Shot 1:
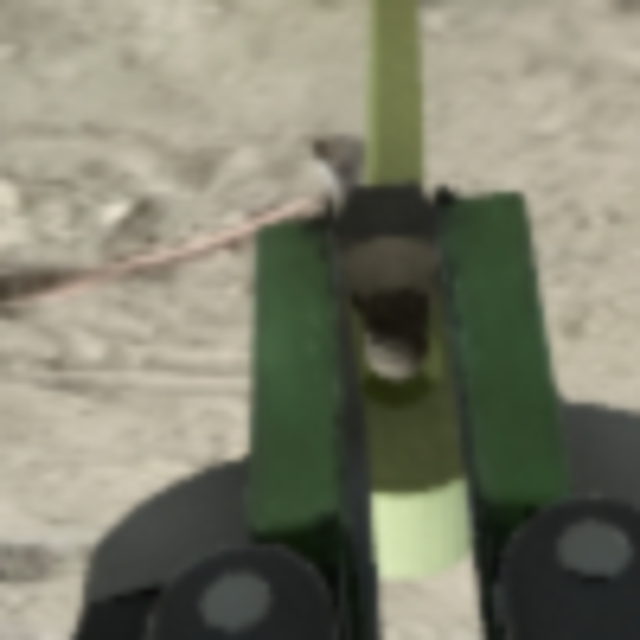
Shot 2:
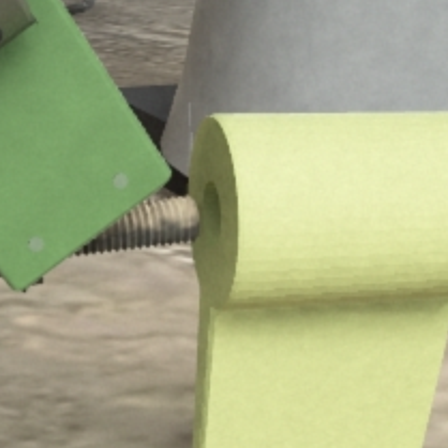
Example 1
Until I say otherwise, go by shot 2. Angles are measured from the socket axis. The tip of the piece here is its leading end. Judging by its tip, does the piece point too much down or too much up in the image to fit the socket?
up

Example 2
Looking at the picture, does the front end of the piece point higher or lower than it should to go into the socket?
higher

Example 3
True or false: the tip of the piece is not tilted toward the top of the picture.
False
